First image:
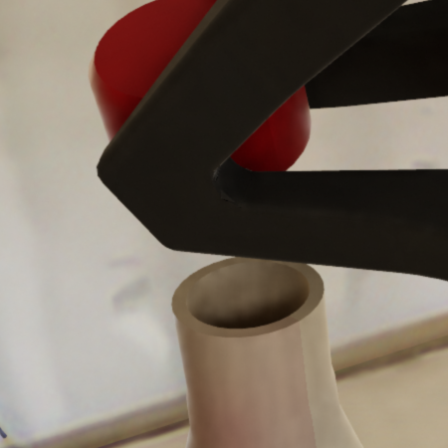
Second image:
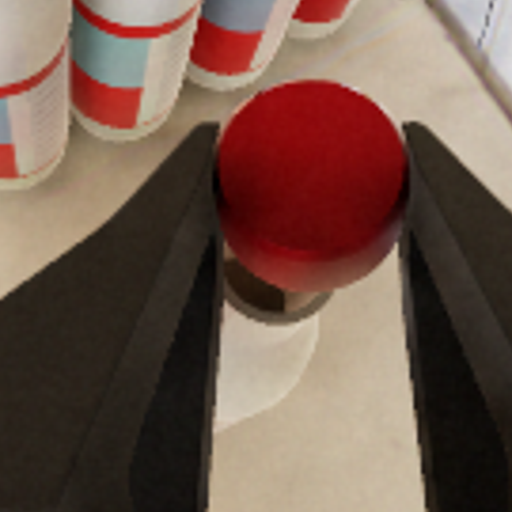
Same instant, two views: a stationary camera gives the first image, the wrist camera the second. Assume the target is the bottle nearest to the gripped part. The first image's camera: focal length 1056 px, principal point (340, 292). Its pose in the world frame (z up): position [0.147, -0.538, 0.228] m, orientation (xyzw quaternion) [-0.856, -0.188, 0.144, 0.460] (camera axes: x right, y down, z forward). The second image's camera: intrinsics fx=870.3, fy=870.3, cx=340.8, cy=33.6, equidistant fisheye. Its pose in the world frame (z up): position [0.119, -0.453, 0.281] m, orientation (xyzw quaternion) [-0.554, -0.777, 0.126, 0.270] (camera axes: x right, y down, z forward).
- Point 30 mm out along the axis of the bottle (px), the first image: (218, 88)
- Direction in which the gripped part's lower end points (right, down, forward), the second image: [-0.03, 0.52, 0.85]
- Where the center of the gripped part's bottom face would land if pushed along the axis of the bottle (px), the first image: (237, 293)
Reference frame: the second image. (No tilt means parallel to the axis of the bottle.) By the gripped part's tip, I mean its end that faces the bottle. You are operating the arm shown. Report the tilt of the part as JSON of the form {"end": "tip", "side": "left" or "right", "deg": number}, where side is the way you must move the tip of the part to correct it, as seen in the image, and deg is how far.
{"end": "tip", "side": "left", "deg": 14.6}
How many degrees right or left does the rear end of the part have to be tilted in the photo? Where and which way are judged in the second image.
14.6° right.
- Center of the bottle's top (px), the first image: (247, 293)
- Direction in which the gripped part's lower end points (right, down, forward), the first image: [0.13, 0.68, 0.72]
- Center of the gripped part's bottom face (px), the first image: (213, 137)
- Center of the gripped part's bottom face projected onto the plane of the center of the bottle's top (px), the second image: (274, 251)
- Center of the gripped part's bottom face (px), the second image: (311, 203)
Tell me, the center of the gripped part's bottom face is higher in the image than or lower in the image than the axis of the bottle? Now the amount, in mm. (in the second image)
Higher, 1.5 mm
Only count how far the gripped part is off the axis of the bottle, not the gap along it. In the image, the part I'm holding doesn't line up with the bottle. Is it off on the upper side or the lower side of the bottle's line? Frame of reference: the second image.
upper
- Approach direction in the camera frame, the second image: [-0.28, 0.49, 0.82]
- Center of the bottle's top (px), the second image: (275, 260)
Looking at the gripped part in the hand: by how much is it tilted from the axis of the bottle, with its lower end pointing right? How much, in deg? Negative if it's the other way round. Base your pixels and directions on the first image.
+5.5
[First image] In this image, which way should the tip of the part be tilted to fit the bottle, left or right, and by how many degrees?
Left, 5.5 degrees
